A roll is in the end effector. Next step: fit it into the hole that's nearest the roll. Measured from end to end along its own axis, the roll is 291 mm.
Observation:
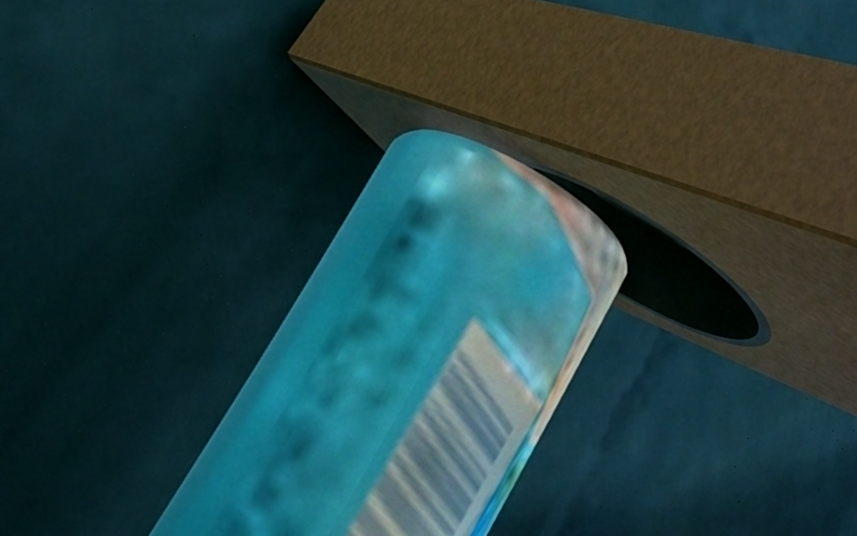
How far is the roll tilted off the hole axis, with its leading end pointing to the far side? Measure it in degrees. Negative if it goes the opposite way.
2
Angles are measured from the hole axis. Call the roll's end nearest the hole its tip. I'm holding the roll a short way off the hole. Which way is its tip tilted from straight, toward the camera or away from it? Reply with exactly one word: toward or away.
away
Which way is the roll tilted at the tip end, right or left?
Left
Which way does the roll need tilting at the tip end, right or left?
Right
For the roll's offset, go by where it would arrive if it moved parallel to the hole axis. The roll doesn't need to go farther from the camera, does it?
Yes, it does.
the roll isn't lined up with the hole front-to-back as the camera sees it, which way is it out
forward, toward the camera
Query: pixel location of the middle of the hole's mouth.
(619, 254)
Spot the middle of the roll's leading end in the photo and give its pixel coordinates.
(514, 200)
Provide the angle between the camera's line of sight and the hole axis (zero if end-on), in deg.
76 deg
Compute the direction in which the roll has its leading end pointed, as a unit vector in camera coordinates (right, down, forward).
[0.51, -0.82, 0.25]
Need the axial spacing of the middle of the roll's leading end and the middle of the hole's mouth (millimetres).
2.0 mm
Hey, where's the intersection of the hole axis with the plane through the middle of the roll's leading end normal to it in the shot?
(612, 264)
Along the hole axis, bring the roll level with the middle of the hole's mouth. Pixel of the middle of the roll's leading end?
(520, 190)
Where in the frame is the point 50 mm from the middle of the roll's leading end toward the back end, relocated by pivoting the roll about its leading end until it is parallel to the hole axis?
(349, 455)
